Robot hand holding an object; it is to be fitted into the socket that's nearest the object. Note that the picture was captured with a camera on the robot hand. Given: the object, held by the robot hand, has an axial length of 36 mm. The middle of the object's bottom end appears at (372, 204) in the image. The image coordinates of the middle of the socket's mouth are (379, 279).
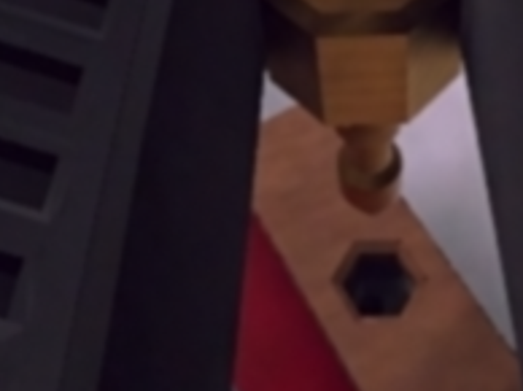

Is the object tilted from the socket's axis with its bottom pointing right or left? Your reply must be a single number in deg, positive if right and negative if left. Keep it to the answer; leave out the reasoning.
-1
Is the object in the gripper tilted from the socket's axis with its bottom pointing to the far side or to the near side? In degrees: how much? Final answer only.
0 deg
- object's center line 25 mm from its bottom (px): (362, 42)
